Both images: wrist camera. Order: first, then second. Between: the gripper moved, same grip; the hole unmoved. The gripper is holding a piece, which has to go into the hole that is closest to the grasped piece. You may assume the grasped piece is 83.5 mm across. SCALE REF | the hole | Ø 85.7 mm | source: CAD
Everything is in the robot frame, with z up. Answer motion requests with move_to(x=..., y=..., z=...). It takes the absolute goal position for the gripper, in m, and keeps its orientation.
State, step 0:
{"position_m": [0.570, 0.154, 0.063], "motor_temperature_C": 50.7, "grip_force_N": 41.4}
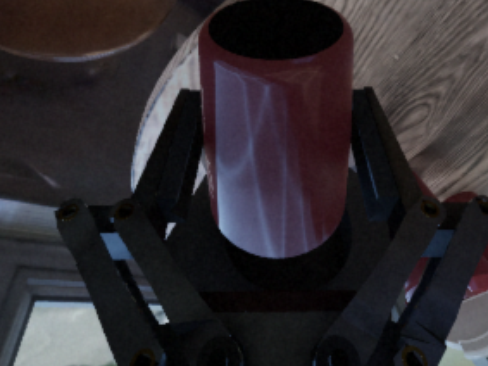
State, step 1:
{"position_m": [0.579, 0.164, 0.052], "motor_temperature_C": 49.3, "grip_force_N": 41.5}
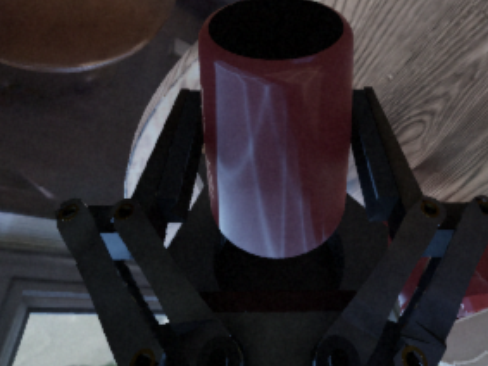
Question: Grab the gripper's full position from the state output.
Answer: [0.579, 0.164, 0.052]
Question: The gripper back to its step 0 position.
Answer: move_to(x=0.570, y=0.154, z=0.063)
